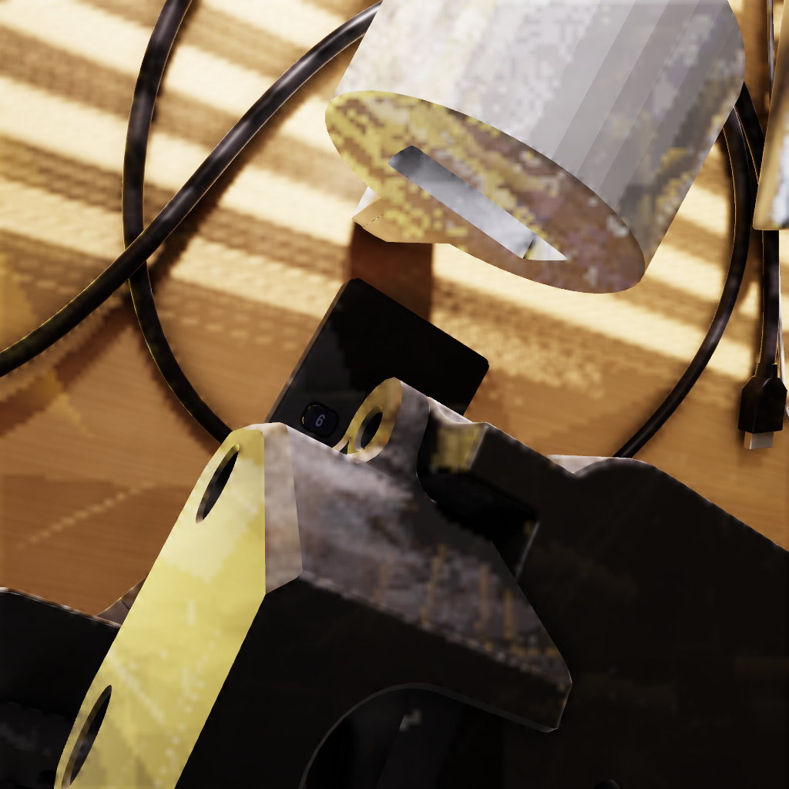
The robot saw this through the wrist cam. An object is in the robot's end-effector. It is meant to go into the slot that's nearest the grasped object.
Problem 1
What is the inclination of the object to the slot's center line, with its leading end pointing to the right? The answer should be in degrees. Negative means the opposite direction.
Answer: +1
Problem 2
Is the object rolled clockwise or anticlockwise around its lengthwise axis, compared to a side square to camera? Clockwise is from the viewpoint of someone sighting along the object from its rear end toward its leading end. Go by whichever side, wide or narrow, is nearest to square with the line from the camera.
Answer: Clockwise
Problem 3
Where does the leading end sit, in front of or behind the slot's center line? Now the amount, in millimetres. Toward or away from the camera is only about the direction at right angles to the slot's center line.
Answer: Behind, 17.2 mm
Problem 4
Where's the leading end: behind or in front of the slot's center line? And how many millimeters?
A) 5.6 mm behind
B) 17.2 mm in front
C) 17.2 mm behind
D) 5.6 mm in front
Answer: C
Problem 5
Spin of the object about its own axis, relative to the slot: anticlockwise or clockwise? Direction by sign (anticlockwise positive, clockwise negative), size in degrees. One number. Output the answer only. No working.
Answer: +6
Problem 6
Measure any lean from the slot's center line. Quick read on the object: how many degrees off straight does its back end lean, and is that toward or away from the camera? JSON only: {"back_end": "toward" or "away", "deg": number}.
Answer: {"back_end": "toward", "deg": 4}
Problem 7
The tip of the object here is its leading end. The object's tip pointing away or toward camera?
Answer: away
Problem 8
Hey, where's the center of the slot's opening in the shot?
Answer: (476, 209)
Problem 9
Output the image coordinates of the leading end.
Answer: (416, 320)
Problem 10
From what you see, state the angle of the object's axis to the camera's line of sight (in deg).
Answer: 79°
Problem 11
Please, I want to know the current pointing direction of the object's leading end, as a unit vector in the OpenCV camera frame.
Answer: [0.48, -0.87, 0.07]
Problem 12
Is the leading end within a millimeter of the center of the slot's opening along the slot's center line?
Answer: No
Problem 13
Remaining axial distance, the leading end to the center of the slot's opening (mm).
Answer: 28.3 mm
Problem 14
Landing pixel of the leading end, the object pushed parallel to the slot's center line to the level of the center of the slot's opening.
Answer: (465, 227)
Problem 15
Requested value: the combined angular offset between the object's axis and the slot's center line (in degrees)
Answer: 4°
